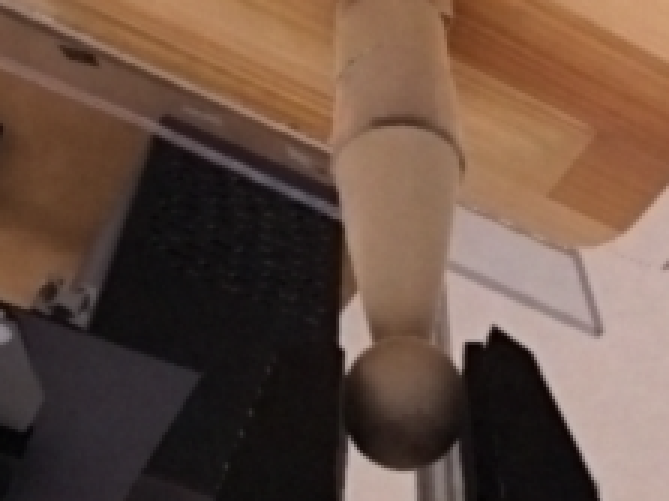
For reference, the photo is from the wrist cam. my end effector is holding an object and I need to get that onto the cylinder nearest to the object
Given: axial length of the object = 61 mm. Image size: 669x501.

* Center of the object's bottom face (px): x=397, y=169
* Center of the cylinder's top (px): x=398, y=172
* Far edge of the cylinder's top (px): x=400, y=225
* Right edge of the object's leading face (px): x=459, y=167
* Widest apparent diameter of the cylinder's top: 134 px
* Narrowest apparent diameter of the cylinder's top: 108 px
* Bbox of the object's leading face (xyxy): [335, 125, 458, 210]
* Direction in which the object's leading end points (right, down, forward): [-0.01, -0.64, 0.77]
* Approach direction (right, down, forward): [-0.01, -0.50, 0.87]
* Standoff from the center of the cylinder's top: 9.5 mm
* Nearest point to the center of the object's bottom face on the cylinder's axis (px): x=399, y=200
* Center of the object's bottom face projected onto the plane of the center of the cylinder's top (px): x=396, y=142
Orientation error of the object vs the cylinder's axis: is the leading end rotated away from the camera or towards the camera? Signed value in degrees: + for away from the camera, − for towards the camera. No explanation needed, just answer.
-10
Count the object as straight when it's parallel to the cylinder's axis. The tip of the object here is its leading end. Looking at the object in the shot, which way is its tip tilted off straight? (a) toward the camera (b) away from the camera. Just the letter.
a
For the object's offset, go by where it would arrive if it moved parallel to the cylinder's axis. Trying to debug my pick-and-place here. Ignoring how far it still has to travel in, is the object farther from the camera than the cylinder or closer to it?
Closer
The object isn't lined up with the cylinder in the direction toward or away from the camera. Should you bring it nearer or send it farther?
Farther
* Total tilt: 10 deg
